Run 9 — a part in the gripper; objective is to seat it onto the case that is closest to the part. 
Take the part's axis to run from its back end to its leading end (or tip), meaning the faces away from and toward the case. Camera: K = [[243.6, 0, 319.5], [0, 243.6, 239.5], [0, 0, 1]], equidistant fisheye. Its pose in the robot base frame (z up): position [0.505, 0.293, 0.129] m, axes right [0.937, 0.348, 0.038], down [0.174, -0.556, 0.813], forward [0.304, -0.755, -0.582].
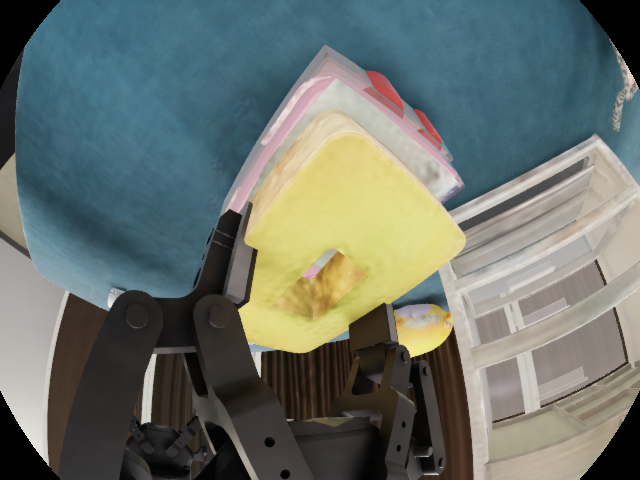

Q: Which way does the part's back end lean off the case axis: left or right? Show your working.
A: Leading end at [309, 250]
20 mm back along its center line: [313, 285]
If it were straight, that would be at [310, 290]
The difference has a component of 3.5 px right
At about 2.49 px/mm, that's 3.5 / 2.49 = 1.4 mm
Its back end leans asin(1.4 / 20) = 4° that way, so its leading end points left
Answer: right

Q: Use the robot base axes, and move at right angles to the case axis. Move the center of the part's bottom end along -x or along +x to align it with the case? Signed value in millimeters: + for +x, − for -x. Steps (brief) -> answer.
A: Move right ≈ 5.0 mm, along [0.94, 0.35, 0.00]
Move to the far side ≈ 3.1 mm, along [0.35, -0.94, 0.00]
x: 5.0 × 0.94 + 3.1 × 0.35 = 5.8 mm
Answer: 5.8

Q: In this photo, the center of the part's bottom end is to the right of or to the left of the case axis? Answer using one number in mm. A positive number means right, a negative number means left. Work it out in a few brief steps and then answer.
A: Leading end at [309, 250], case at [319, 229]
Gap along the axis ≈ 14.1 mm
Pushed straight on, it lands at [308, 225]
Its miss has a component of 10.1 px left
Scale that way ≈ 2.05 px/mm
Offset = 10.1 / 2.05 = 4.9 mm
Answer: -4.9

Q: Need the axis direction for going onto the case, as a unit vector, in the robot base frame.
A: [0.00, 0.00, -1.00]

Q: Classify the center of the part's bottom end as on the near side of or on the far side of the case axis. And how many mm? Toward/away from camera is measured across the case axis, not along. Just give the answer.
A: 3.1 mm to the near side

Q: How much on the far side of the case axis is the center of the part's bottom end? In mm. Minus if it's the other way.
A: -3.1

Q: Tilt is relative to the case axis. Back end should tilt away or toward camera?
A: away

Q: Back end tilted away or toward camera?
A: toward

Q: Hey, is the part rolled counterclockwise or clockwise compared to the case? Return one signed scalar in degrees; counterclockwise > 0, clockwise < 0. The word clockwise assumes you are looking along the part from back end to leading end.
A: -5
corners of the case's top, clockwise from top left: [331, 71], [467, 188], [314, 291], [209, 261]
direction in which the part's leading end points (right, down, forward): [-0.11, -0.68, 0.73]
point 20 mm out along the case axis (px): [320, 264]
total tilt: 12°
